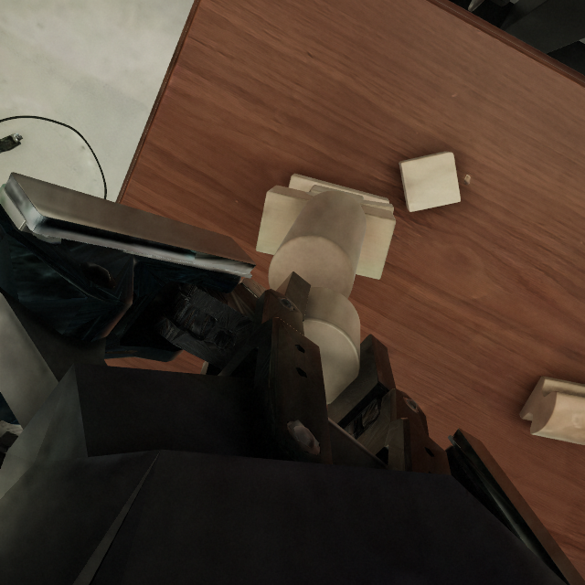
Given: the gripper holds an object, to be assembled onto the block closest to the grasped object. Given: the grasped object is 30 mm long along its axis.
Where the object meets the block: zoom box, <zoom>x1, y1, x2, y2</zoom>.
<zoom>220, 110, 500, 390</zoom>
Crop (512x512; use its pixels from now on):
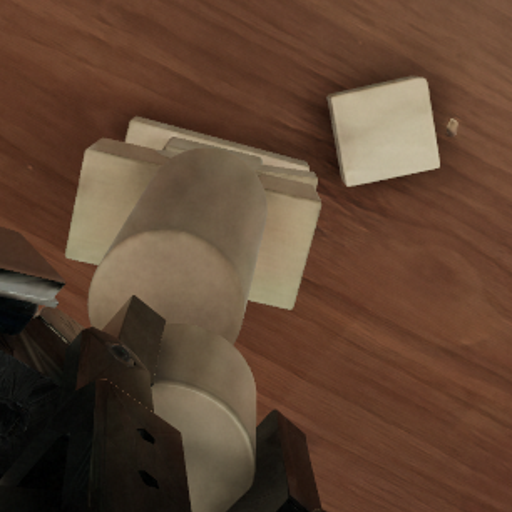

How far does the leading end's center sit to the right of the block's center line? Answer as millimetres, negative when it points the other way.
6.6

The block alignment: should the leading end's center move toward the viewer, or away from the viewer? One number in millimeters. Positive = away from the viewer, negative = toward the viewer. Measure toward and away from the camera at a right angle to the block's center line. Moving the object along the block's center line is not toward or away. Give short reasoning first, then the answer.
Leading end at (179, 394), block at (165, 307)
Gap along the axis ≈ 13.8 mm
Pushed straight on, it lands at (184, 370)
Its miss has a component of 56.9 px away from the viewer
Scale that way ≈ 4.74 px/mm
Offset = 56.9 / 4.74 = 12.0 mm
Final answer: -12.0

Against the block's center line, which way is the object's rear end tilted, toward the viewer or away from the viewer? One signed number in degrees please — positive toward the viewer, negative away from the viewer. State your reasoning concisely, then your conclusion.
If it were straight, the object would be seen about 21° from end-on
It's seen about 23° from end-on
Its rear end leans 23 - 21 = 2° away from the viewer, so its leading end points toward the viewer
Final answer: -2

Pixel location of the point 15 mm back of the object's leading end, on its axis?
(172, 426)

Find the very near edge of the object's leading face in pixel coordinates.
(196, 323)

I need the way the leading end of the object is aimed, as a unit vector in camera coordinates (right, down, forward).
[0.12, -0.32, 0.94]

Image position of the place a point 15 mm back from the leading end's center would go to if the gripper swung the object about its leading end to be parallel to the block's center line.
(173, 424)

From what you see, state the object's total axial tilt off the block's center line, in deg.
2°
